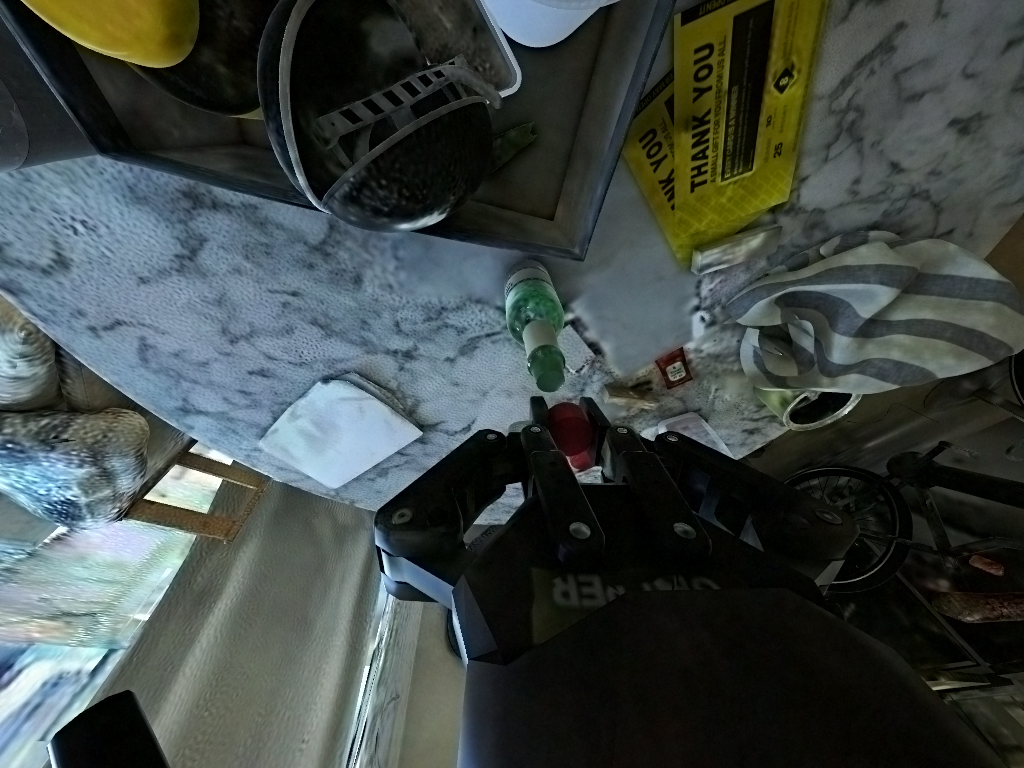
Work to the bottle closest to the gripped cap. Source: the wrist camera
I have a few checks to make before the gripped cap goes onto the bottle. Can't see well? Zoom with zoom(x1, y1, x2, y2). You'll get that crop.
zoom(510, 350, 620, 460)
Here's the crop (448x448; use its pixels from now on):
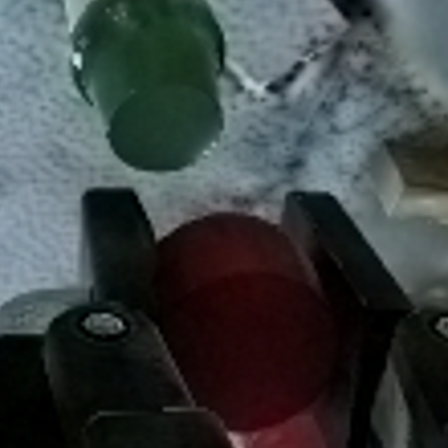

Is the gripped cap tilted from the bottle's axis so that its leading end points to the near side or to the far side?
far side

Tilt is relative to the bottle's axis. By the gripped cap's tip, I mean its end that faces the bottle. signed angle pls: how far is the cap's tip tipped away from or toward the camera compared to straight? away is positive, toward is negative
+13.4°

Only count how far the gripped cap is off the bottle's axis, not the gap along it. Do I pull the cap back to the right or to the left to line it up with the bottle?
left

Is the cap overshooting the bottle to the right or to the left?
right
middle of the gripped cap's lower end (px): (222, 290)
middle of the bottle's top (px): (165, 129)
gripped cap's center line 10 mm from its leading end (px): (235, 333)
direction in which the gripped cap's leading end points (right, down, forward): [0.00, -0.43, 0.90]
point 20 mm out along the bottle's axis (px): (186, 217)
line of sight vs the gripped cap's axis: 33.6°
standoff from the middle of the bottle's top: 34.4 mm
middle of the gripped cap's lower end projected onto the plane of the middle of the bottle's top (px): (181, 127)
